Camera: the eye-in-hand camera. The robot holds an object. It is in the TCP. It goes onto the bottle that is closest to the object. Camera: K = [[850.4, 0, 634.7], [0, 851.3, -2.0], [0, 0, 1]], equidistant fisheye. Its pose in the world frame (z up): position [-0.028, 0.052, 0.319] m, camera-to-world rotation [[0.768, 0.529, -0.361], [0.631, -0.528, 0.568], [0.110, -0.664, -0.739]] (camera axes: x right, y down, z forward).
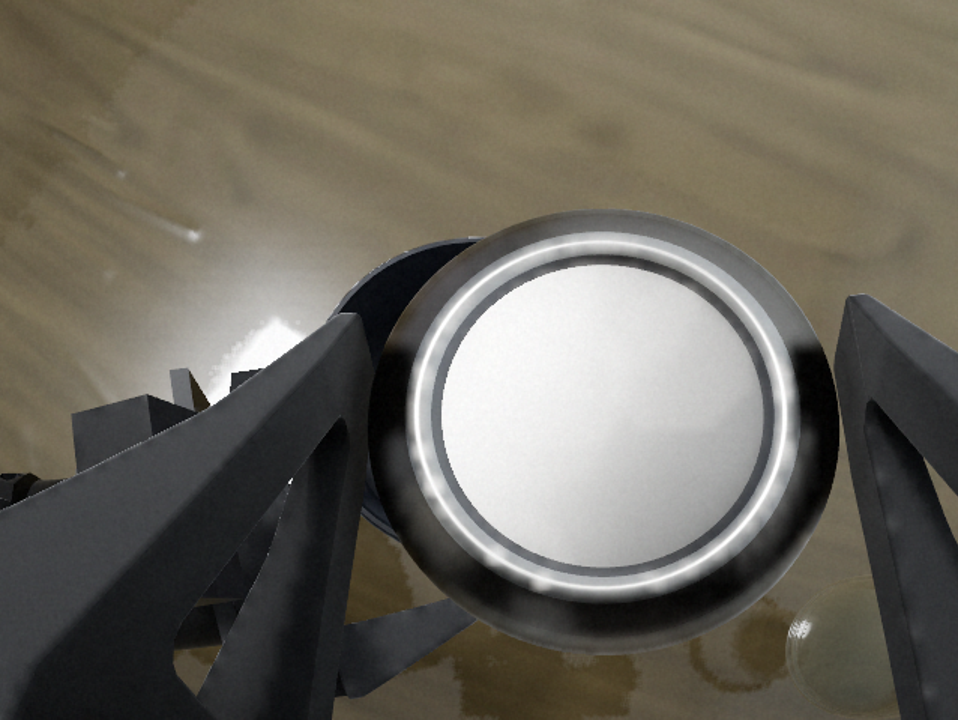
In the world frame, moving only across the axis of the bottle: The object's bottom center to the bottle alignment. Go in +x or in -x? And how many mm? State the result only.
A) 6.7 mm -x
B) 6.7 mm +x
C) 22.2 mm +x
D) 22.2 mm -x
D

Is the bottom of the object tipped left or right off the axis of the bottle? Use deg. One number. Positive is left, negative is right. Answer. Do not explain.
-5.2

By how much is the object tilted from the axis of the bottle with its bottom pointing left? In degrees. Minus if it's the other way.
-5.2

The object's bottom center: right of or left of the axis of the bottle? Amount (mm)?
right, 19.5 mm

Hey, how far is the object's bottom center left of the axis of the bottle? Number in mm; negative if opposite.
-19.5

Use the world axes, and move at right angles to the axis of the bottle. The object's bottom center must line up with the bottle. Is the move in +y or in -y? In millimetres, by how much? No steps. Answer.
-y, 3.7 mm

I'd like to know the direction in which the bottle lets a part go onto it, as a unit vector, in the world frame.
[0.00, 0.00, -1.00]

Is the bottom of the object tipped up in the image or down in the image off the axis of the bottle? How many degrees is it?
up, 1.7°

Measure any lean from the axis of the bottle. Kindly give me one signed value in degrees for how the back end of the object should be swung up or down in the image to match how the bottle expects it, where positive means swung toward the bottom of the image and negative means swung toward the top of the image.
-1.7°

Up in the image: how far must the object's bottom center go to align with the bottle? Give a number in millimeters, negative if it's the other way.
11.3

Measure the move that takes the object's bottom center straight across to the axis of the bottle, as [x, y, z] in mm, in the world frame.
[-22.2, -3.7, 0.0]

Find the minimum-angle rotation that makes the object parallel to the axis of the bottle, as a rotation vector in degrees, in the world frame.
[-5, 3, 0]
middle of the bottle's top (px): (477, 390)
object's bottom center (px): (603, 428)
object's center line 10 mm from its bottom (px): (602, 413)
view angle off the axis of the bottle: 15.6°
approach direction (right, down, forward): [-0.11, 0.66, 0.74]
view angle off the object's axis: 11.3°
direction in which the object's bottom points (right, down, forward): [-0.02, 0.65, 0.76]
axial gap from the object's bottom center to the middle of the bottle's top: 24.8 mm
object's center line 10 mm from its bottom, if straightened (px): (609, 411)
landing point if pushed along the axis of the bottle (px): (591, 460)
